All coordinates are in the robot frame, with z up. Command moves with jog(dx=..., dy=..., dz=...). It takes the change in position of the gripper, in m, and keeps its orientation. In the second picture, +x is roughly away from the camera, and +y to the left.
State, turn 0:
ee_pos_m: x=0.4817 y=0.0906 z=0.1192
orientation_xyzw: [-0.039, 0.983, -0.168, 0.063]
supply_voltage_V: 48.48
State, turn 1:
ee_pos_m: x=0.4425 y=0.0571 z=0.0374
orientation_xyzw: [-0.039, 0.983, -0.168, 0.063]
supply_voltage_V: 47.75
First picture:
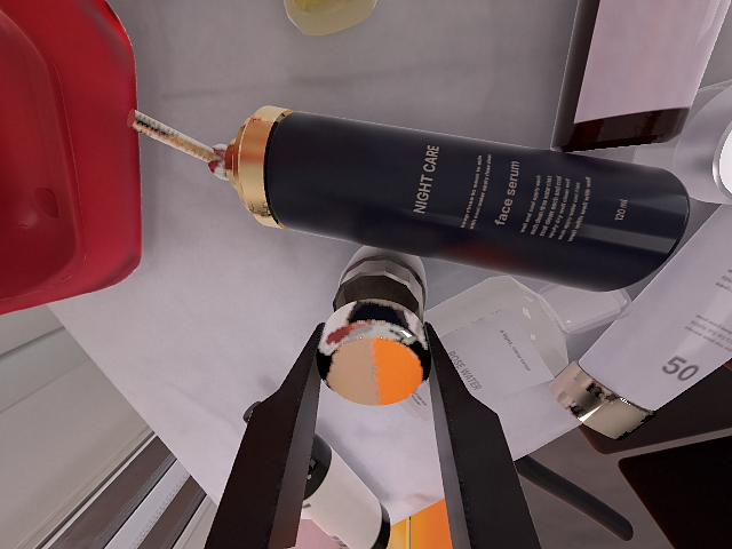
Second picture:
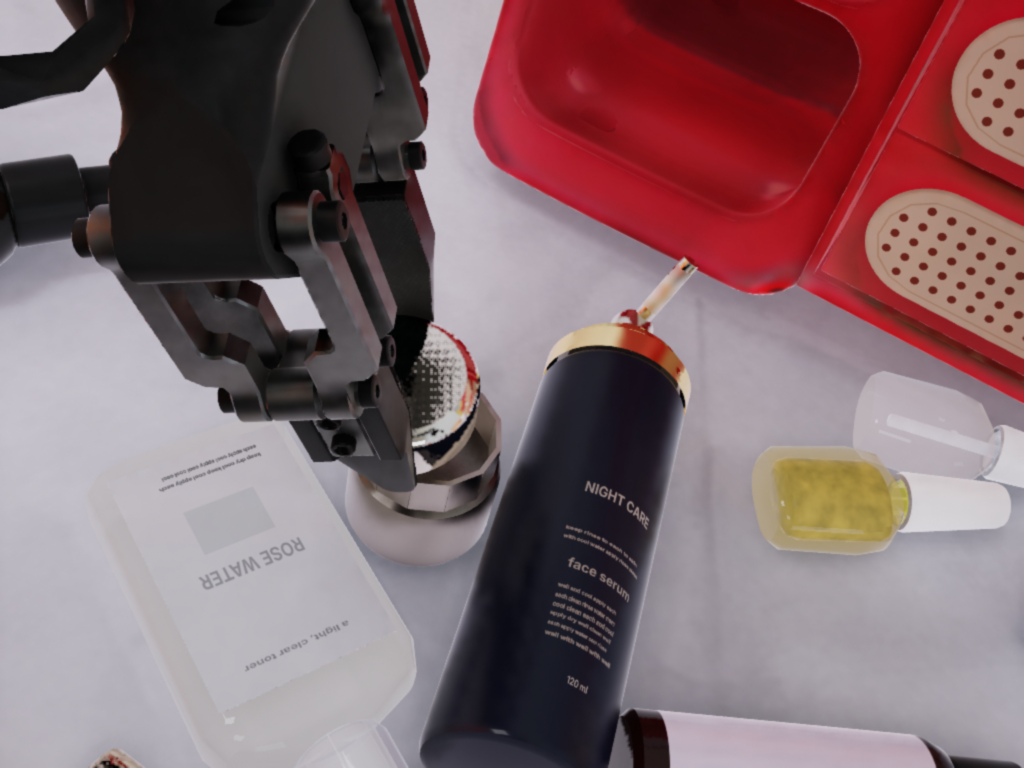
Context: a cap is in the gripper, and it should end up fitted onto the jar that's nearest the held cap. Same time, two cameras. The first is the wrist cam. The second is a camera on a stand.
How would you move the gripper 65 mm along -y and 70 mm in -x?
jog(dx=-0.0700, dy=-0.0650, dz=0.0000)
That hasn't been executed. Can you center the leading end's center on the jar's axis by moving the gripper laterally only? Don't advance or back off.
jog(dx=0.0000, dy=-0.0099, dz=0.0000)
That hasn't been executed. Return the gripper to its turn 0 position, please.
jog(dx=0.0392, dy=0.0335, dz=0.0818)
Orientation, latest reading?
[-0.039, 0.983, -0.168, 0.063]
